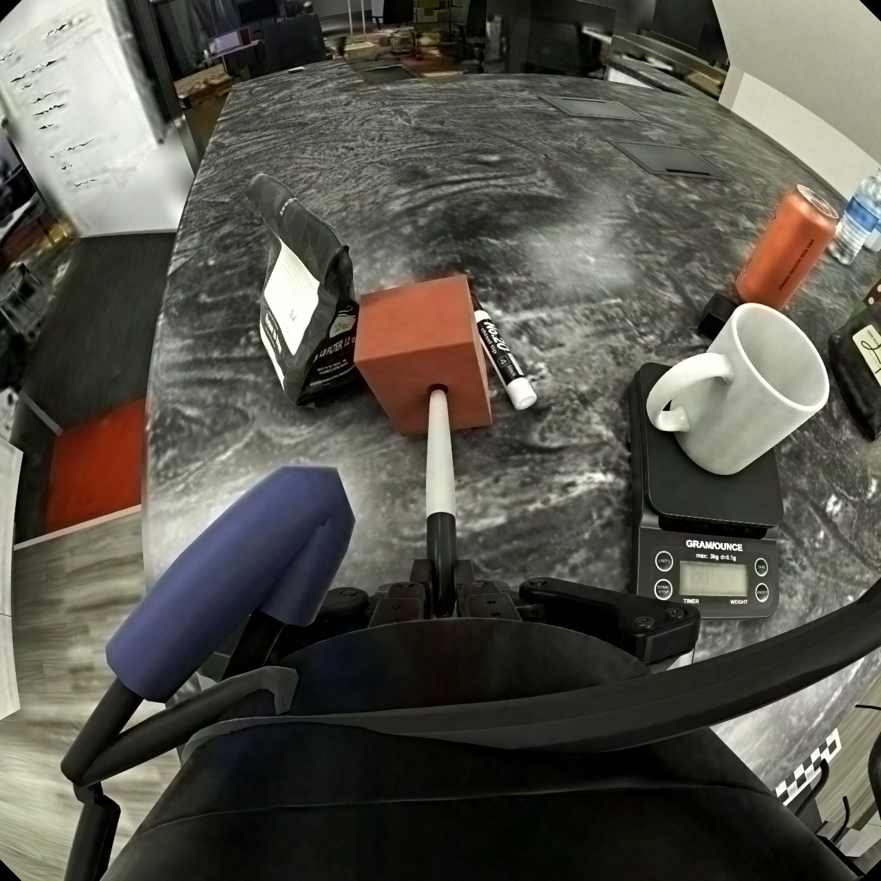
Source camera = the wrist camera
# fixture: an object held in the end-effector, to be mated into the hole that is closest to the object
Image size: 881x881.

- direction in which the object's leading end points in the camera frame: [-0.02, -0.75, 0.66]
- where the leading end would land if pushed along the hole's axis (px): (437, 390)
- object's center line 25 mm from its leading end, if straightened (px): (439, 429)
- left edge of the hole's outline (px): (426, 390)
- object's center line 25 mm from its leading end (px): (438, 422)

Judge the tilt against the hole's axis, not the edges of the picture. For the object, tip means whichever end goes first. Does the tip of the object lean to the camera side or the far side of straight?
It leans to the far side, by 14°.
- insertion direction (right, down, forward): [-0.04, -0.89, 0.45]
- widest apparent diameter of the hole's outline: 22 px
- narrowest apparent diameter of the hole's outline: 12 px
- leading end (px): (438, 392)
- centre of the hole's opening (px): (437, 390)
